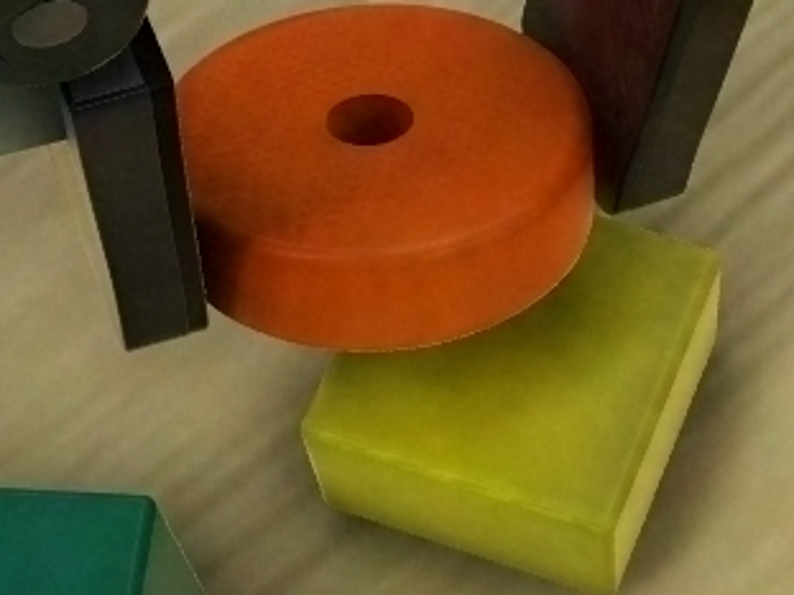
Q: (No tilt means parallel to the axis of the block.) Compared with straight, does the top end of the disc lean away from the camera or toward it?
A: away
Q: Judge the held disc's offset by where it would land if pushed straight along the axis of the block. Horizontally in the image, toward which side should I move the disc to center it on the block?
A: The right.
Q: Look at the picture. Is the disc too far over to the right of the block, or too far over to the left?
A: left
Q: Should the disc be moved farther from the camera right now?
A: No
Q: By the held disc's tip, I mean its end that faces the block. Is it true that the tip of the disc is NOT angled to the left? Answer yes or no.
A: no
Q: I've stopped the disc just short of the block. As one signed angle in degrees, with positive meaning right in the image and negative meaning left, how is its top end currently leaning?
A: 3.7°
